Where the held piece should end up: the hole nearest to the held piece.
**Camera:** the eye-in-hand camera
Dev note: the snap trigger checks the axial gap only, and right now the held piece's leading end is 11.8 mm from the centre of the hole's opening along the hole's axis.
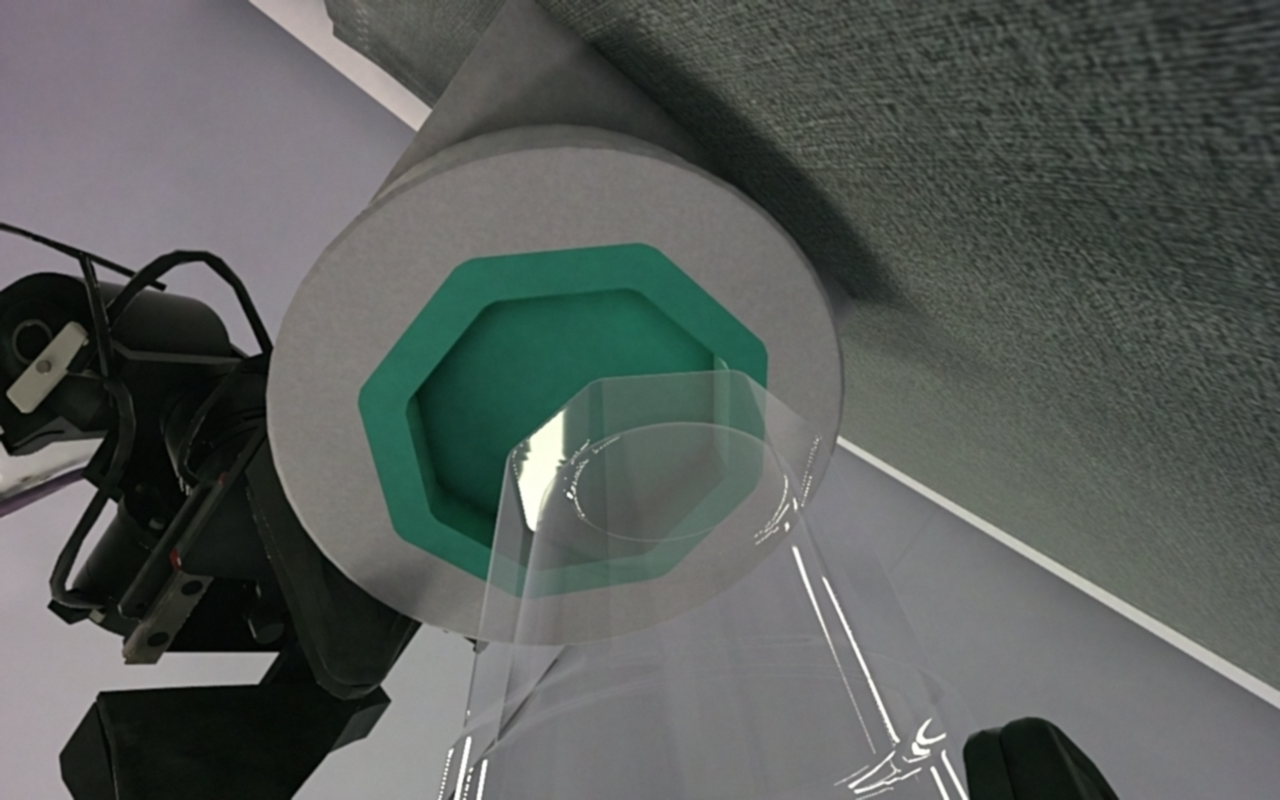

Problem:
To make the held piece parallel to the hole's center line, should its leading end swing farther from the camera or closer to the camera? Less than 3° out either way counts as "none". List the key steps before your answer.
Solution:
If it were straight, the held piece would be seen about 37° from end-on
It's seen about 52° from end-on
Its back end leans 52 - 37 = 15° farther from the camera, so its leading end points closer to the camera
Final answer: Farther
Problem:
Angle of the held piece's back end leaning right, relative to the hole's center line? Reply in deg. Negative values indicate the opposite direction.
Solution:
-8
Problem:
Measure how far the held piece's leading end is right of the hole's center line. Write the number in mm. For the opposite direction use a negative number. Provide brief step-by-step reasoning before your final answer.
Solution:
Leading end at (664, 482), hole at (578, 443)
Gap along the axis ≈ 11.8 mm
Pushed straight in, it lands at (653, 453)
Its miss has a component of 70.1 px right
Scale that way ≈ 4.51 px/mm
Offset = 70.1 / 4.51 = 15.5 mm
Final answer: +15.5
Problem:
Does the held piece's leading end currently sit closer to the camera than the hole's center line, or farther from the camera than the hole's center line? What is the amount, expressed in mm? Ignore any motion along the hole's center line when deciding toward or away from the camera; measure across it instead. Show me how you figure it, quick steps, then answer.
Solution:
Leading end at (664, 482), hole at (578, 443)
Gap along the axis ≈ 11.8 mm
Pushed straight in, it lands at (653, 453)
Its miss has a component of 29.7 px farther from the camera
Scale that way ≈ 3.81 px/mm
Offset = 29.7 / 3.81 = 7.8 mm
Final answer: Farther, 7.8 mm
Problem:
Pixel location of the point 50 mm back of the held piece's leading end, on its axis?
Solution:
(701, 736)
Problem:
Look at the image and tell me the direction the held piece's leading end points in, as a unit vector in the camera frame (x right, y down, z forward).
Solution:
[-0.09, -0.69, 0.72]
